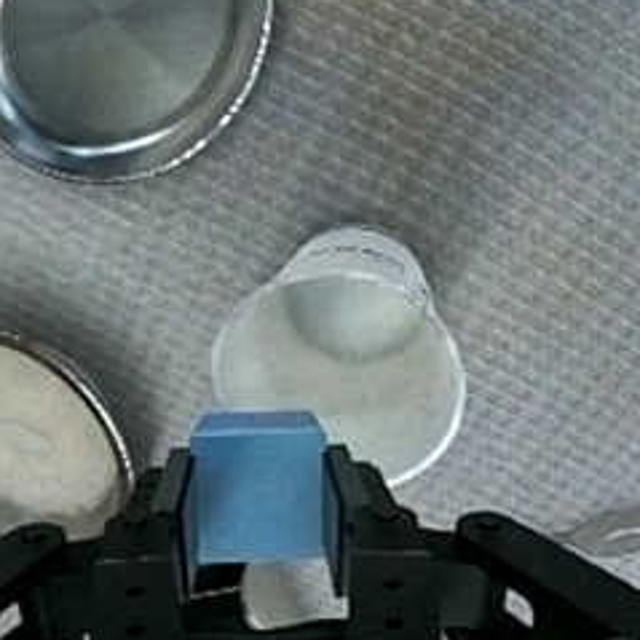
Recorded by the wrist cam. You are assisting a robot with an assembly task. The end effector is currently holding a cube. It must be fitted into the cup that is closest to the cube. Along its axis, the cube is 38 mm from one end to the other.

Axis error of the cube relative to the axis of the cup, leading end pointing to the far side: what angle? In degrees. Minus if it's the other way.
+25
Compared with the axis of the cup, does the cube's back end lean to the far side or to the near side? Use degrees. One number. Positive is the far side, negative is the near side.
-25
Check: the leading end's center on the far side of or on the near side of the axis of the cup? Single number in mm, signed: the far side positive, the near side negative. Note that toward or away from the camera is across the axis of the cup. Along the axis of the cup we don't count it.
+22.8
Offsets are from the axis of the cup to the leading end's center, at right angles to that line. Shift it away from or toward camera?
Toward
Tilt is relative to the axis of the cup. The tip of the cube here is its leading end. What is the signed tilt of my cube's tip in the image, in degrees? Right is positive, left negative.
-6°
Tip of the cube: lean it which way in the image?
Right
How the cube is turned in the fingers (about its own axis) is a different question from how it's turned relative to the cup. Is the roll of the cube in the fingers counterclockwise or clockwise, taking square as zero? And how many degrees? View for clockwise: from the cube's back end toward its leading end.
counterclockwise, 1 deg
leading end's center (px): (258, 464)
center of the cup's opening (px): (335, 391)
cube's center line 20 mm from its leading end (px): (259, 481)
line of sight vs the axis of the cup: 29 deg
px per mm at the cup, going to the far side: 3.0
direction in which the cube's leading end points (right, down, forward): [0.00, -0.08, 1.00]
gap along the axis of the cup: 14.1 mm
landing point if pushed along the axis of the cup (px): (267, 438)
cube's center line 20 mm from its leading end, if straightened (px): (243, 507)
